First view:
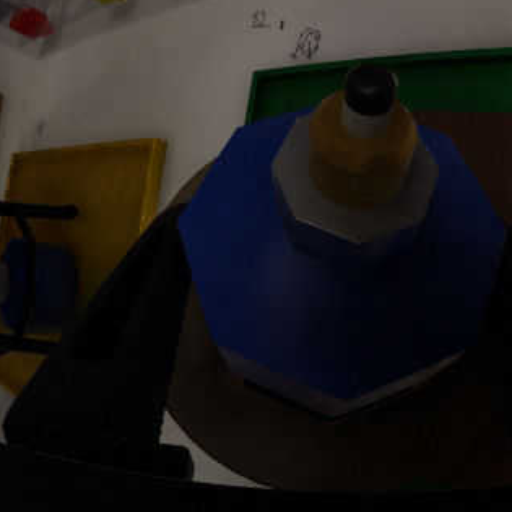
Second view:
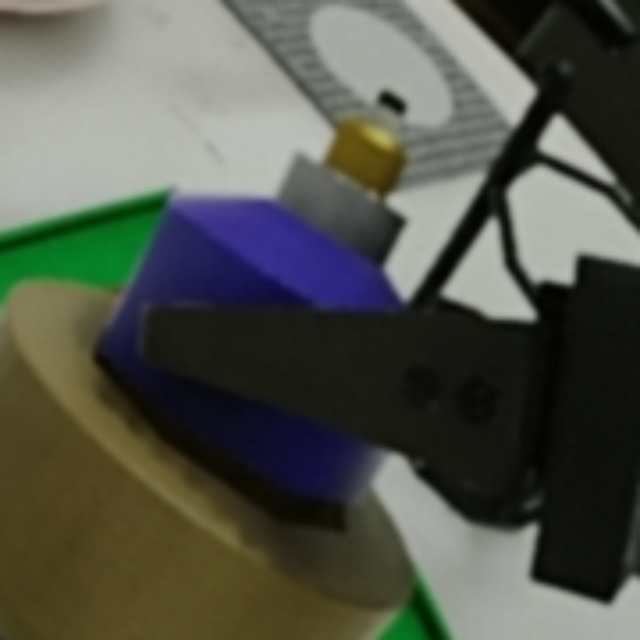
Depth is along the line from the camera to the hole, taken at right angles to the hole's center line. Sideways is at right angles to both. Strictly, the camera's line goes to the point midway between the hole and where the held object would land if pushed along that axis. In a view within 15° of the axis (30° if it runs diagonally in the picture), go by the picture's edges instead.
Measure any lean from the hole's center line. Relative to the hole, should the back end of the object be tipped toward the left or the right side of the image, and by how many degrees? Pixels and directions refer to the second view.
Toward the right side, 4 degrees
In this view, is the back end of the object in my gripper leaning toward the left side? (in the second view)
Yes
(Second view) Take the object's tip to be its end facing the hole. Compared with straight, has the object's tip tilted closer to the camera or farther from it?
Closer to the camera.
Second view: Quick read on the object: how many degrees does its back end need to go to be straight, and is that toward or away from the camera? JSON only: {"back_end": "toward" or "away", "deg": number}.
{"back_end": "toward", "deg": 2}
